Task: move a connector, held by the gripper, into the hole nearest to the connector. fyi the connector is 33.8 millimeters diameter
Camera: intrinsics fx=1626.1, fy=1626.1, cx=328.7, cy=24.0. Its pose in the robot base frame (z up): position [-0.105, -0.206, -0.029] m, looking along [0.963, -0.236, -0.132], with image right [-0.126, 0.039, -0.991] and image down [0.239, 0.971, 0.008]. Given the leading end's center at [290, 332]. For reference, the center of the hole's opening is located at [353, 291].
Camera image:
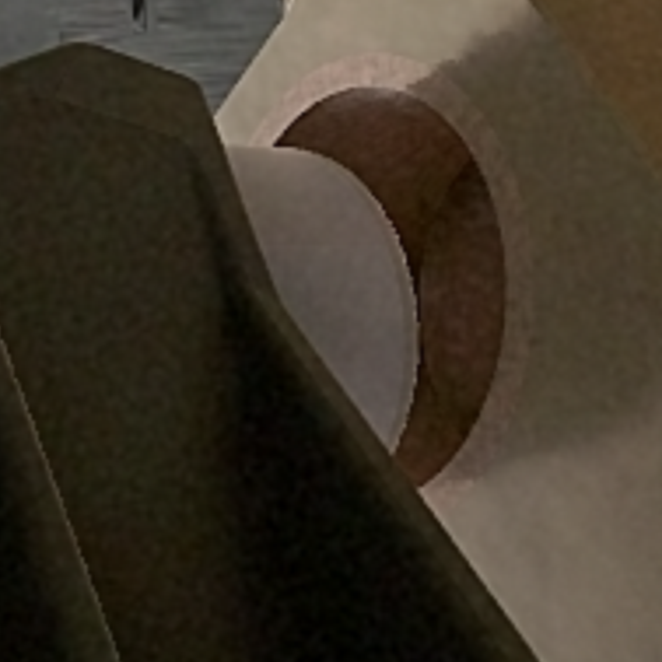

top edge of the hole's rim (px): [359, 86]
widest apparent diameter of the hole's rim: 420 px
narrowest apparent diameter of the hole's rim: 279 px
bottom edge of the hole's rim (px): [347, 506]
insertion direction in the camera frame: [0.75, 0.14, 0.64]
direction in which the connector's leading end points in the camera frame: [0.73, 0.09, 0.68]
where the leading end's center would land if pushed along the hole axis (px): [305, 333]
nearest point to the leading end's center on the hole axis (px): [338, 290]
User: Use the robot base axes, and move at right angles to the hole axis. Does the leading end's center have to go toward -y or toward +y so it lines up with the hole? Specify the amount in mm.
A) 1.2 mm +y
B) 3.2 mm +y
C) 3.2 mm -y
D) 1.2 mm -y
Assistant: C
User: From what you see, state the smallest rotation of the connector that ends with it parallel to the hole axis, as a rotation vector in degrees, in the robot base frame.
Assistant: [2, 2, 2]
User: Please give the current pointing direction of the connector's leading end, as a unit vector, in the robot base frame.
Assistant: [0.58, -0.04, -0.81]
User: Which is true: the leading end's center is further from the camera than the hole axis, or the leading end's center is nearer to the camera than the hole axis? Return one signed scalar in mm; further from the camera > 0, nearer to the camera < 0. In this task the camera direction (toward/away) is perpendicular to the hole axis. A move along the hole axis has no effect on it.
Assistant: 6.4
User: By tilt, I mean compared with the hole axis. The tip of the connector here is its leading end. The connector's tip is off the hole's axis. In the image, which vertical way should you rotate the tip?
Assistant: Down
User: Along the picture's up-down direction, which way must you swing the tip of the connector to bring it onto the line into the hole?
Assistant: Downward
